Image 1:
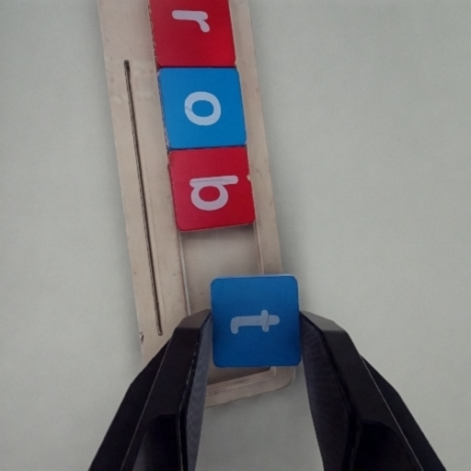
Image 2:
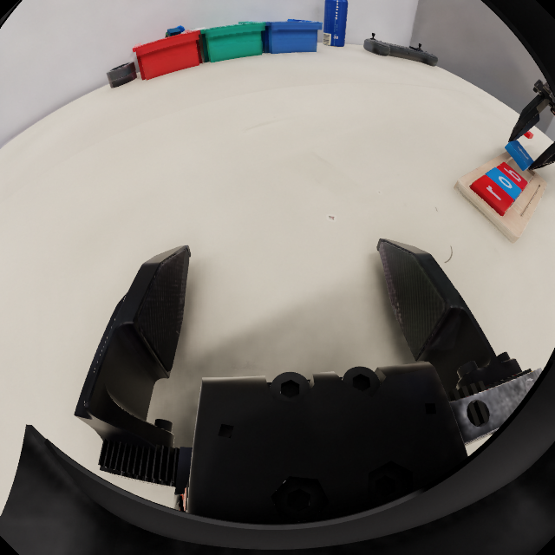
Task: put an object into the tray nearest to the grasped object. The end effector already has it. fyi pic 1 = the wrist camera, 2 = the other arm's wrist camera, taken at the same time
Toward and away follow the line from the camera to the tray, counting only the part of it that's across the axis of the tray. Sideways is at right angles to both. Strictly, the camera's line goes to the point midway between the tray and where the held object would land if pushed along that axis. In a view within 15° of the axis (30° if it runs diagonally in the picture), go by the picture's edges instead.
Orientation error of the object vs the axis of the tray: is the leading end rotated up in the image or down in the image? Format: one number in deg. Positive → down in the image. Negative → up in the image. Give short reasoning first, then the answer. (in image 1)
Leading end at (254, 315)
10 mm back along its center line: (255, 322)
If it were straight, that would be at (262, 323)
The difference has a component of 0.9 px up in the image
At about 2.8 px/mm, that's 0.9 / 2.8 = 0.3 mm
Its rear end leans asin(0.3 / 10) = 2° that way, so its leading end points down in the image
Answer: 2

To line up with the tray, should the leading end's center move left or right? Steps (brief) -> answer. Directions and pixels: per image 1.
Leading end at (254, 315), tray at (228, 305)
Gap along the axis ≈ 7.8 mm
Pushed straight in, it lands at (249, 310)
Its miss has a component of 21.5 px right
Scale that way ≈ 2.32 px/mm
Offset = 21.5 / 2.32 = 9.3 mm
Answer: Left

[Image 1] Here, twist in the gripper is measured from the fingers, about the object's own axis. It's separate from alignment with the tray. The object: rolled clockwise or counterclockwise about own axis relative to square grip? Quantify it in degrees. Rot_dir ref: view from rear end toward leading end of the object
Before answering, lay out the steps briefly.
Across its leading end, its midline runs from (214, 316) to (295, 314)
Square in the fingers, that would run from (214, 314) to (295, 316)
So it's rolled about 4° counterclockwise
Answer: Counterclockwise, 4°

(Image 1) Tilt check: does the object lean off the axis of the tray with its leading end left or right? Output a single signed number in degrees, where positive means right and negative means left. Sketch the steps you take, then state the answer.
Leading end at (254, 315)
10 mm back along its center line: (255, 322)
If it were straight, that would be at (262, 323)
The difference has a component of 6.4 px left
At about 2.68 px/mm, that's 6.4 / 2.68 = 2.4 mm
Its rear end leans asin(2.4 / 10) = 14° that way, so its leading end points right
Answer: 14

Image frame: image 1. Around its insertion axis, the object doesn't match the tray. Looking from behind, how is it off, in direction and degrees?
Clockwise by 5°

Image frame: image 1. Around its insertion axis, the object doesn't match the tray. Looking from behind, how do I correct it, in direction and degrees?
Counter-clockwise by 5°

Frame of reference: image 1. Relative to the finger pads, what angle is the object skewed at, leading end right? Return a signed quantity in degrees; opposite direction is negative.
1

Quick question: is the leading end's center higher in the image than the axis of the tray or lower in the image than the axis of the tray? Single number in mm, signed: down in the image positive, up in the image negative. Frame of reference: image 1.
2.7

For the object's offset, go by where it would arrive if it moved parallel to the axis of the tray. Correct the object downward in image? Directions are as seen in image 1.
No
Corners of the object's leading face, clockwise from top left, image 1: (213, 276), (293, 273), (297, 356), (215, 357)
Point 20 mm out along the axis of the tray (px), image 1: (238, 318)
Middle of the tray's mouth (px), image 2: (519, 168)
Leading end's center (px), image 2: (517, 157)
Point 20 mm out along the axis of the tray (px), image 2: (528, 154)
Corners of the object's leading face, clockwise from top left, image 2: (503, 147), (512, 144), (530, 167), (522, 171)
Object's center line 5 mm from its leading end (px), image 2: (520, 154)
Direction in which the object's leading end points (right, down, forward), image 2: [-0.06, 0.31, 0.95]
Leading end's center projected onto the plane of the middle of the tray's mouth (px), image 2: (514, 162)
